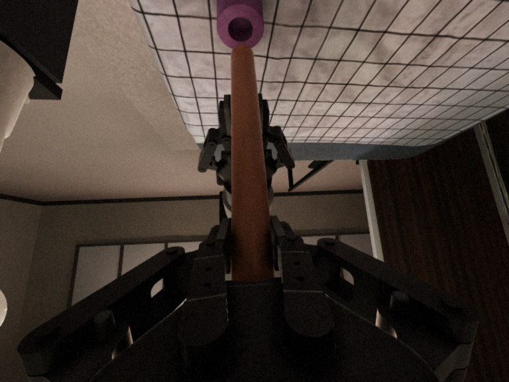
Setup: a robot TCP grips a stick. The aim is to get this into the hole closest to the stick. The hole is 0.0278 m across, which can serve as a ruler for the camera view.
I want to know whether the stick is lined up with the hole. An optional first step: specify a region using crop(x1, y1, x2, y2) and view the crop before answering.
crop(150, 0, 330, 180)
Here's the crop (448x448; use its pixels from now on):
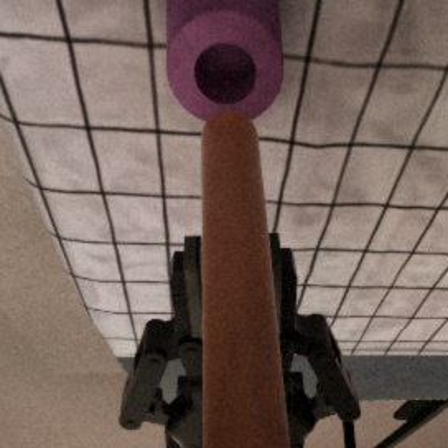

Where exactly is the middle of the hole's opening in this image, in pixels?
(225, 75)

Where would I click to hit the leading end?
(229, 139)

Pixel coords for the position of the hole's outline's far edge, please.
(226, 104)

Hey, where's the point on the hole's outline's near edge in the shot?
(224, 42)

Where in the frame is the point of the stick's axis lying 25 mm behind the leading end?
(231, 172)

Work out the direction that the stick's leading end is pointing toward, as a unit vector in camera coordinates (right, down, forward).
[-0.05, -0.88, 0.48]

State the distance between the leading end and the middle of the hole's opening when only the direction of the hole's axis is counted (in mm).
25.9 mm

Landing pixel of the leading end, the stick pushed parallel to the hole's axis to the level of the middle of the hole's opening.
(228, 93)

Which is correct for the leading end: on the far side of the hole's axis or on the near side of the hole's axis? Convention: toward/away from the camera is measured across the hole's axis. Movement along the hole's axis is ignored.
Far side

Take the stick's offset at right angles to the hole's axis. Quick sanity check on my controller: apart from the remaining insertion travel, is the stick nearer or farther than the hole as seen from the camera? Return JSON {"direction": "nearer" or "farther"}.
{"direction": "farther"}

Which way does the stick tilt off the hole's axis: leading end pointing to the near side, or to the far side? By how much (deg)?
Far side, 15°

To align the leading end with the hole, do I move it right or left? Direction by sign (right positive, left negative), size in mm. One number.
-0.8

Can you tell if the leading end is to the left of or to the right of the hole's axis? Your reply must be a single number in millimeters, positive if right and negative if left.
+0.8
